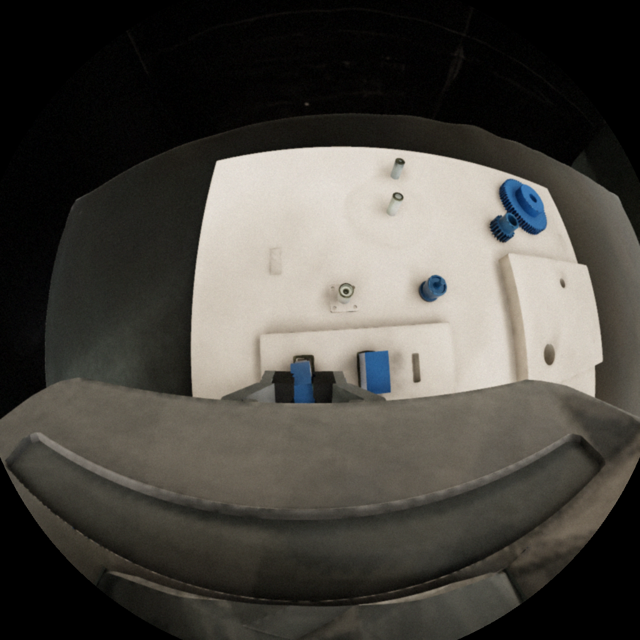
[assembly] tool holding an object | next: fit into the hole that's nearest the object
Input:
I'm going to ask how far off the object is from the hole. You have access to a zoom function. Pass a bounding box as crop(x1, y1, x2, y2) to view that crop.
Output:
crop(250, 340, 350, 440)
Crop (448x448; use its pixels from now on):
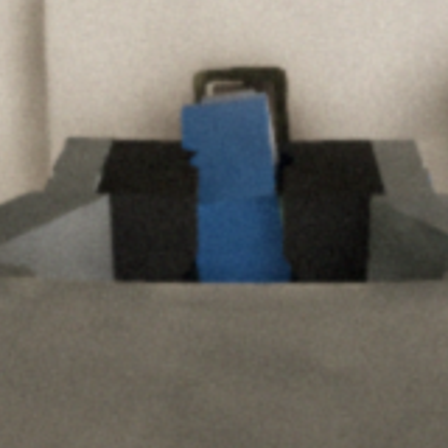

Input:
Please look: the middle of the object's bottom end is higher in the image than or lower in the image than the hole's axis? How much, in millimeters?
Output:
0.2 mm lower

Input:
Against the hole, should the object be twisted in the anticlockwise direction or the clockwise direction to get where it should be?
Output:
clockwise

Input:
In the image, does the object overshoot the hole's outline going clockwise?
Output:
No.

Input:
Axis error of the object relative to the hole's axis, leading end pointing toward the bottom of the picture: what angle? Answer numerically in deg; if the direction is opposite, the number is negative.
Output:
-14.1

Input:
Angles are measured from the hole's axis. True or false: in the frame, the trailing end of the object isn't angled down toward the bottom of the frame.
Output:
False

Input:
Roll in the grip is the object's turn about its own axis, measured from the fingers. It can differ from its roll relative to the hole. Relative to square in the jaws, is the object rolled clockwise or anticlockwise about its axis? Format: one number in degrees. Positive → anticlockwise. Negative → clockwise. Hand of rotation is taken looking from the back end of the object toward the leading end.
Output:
9.8

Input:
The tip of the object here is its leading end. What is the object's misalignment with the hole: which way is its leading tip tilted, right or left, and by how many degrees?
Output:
Left, 3.8 degrees

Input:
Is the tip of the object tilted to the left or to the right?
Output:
The tip is tilted to the left.

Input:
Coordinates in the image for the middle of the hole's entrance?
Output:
(243, 163)

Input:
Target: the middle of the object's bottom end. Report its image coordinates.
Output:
(241, 165)

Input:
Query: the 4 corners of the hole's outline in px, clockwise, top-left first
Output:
(204, 82), (274, 78), (283, 243), (213, 246)

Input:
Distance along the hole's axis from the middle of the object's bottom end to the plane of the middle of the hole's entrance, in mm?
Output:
Can't tell exactly when looking along the axis: probably 0 to 14 mm. A look from the side would settle it.

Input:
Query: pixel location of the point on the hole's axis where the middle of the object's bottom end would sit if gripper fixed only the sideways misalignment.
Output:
(242, 164)

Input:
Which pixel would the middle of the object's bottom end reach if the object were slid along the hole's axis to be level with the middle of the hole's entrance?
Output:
(242, 164)
